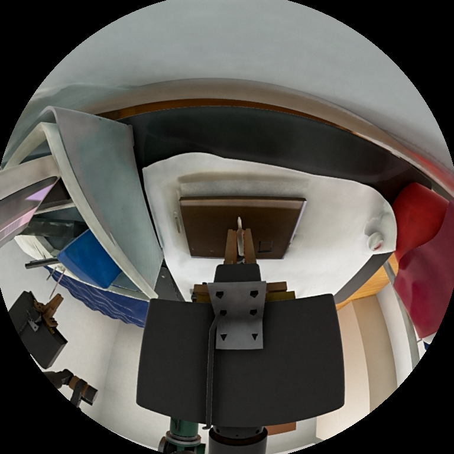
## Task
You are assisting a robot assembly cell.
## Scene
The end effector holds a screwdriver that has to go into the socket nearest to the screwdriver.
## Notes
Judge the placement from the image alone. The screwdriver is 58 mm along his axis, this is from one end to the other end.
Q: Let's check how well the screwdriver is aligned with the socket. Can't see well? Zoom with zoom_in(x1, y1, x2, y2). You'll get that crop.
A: zoom_in(200, 210, 300, 310)
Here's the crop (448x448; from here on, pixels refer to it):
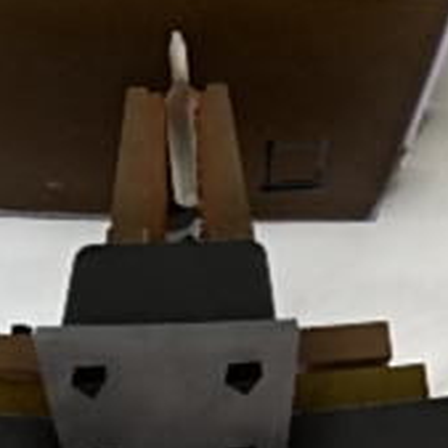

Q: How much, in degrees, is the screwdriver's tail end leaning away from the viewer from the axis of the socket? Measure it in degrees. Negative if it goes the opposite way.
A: -5

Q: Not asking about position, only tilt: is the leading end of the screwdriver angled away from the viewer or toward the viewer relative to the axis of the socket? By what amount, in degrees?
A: away, 5°

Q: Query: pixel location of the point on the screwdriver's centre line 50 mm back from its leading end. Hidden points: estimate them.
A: (178, 59)

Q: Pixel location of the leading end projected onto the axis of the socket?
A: (167, 182)

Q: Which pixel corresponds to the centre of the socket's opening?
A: (170, 209)

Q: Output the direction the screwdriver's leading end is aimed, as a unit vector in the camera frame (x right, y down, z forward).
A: [0.12, 0.69, 0.71]

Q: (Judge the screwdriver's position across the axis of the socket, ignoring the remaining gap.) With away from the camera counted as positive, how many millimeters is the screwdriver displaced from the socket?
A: -6.2 mm

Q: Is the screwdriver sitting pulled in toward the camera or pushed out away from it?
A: Pulled in toward the camera, 6.2 mm.

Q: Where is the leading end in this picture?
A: (190, 199)

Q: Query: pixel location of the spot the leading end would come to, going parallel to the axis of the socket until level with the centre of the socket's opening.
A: (192, 225)

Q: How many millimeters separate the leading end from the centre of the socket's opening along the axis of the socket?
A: 11.2 mm

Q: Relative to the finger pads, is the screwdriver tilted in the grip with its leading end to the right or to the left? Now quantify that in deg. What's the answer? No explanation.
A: right, 1°

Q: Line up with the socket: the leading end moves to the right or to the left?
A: left

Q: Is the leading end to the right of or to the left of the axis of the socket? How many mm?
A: right, 5.5 mm
